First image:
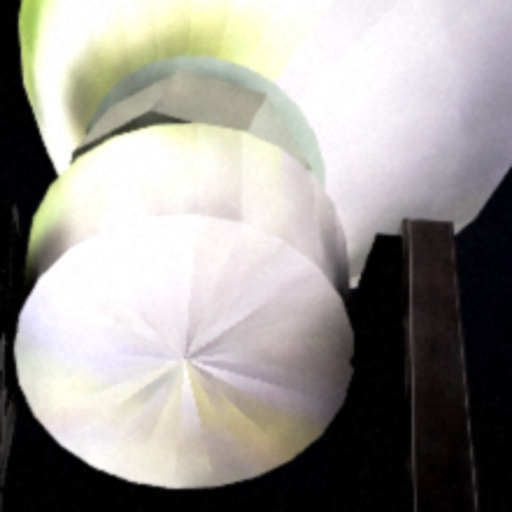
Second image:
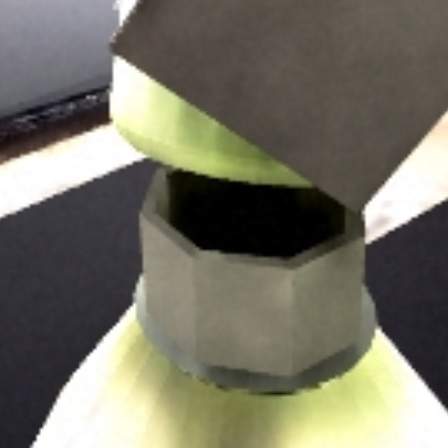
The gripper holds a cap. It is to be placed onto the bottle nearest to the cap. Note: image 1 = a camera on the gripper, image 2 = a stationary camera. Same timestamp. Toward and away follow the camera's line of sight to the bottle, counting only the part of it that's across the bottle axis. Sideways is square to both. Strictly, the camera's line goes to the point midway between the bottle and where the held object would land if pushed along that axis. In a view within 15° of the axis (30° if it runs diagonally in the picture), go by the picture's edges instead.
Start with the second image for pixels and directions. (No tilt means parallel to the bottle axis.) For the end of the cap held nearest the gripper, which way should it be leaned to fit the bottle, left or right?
left
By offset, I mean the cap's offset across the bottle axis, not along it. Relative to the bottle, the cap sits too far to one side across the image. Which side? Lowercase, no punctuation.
left
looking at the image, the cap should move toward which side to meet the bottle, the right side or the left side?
the right side
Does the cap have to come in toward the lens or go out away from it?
in
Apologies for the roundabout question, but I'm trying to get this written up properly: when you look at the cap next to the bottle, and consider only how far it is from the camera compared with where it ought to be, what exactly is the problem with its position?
It's too far from the camera
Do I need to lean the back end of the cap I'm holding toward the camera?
Yes.
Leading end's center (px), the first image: (187,249)
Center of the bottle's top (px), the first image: (170,227)
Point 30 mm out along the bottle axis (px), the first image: (78,386)
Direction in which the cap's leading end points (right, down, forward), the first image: [0.00, -0.47, 0.88]
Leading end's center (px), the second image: (243,143)
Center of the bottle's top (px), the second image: (252,200)
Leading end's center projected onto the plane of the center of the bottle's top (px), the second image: (243,185)
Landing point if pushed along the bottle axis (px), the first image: (199,226)
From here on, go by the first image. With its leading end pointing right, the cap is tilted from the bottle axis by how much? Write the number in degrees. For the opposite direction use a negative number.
-14
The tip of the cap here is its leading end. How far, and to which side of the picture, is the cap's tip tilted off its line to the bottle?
14° to the left
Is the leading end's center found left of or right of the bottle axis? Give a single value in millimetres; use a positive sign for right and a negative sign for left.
2
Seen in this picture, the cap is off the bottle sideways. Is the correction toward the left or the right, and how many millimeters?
Toward the left, 2 mm
